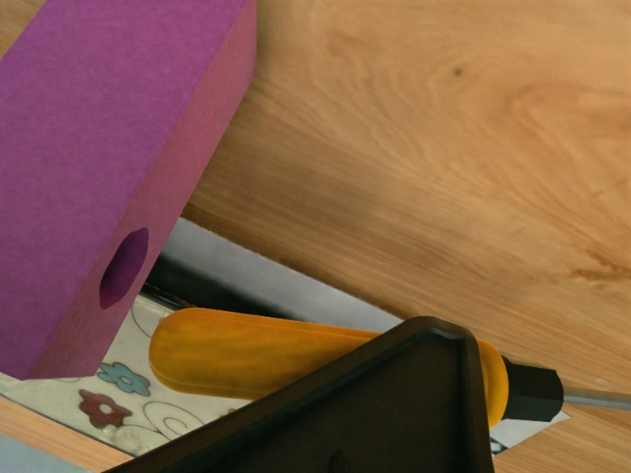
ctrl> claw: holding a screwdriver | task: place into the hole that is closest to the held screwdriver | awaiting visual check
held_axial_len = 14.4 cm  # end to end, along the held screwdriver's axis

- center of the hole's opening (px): [125, 267]
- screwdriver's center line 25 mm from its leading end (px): [274, 359]
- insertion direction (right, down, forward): [-0.92, -0.39, -0.01]
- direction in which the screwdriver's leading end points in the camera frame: [-0.97, -0.17, -0.17]
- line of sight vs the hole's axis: 70.7°
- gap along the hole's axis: 12 mm
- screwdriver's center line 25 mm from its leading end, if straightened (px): [266, 392]
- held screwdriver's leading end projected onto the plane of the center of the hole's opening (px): [93, 320]
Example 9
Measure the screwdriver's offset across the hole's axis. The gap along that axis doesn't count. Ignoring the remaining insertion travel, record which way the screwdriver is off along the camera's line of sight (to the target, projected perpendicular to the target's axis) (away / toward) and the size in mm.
Toward, 2 mm
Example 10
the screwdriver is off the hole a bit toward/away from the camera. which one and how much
toward, 2 mm
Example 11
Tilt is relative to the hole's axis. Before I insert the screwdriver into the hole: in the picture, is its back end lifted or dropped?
Lifted
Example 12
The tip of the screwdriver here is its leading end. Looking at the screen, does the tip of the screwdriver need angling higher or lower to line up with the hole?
Higher
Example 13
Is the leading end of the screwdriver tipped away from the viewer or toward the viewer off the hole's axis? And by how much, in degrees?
5.7° toward
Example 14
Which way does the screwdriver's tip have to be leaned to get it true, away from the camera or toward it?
Away
